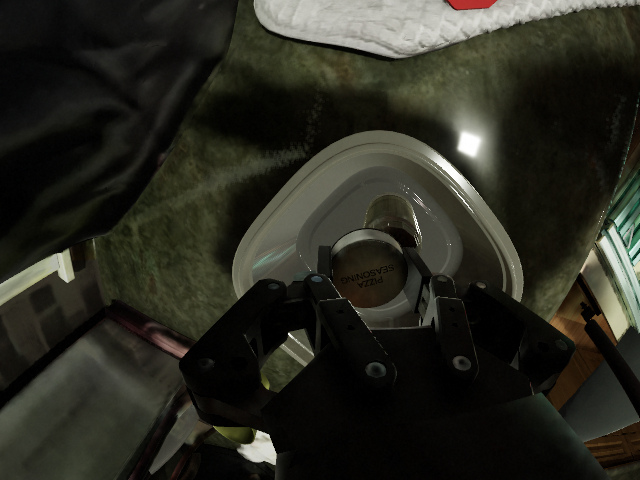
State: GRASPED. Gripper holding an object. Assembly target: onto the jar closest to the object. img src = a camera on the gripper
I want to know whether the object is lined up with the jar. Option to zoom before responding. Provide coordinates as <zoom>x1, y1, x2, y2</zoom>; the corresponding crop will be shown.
<zoom>250, 150, 440, 340</zoom>
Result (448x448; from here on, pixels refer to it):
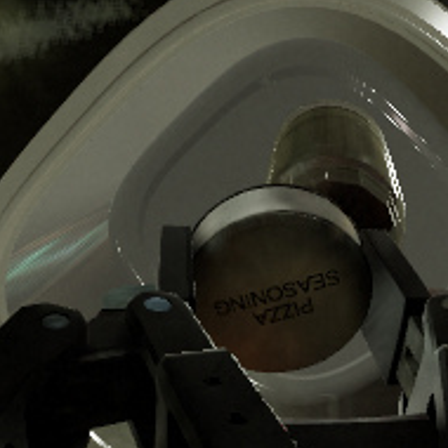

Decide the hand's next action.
Tilt the object's tail end 9 deg to the left and 3 deg toward the viewer, pivoting on its leading end. Shift the object 14.2 mm to the right and 1.2 mm toward the viewer. Then guide it straight on.
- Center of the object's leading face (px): (274, 267)
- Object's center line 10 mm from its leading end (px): (277, 288)
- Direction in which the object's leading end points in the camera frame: [0.06, -0.42, 0.91]
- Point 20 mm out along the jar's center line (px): (332, 279)
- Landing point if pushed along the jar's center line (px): (277, 244)
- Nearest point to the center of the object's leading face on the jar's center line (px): (332, 267)
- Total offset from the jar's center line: 14.2 mm
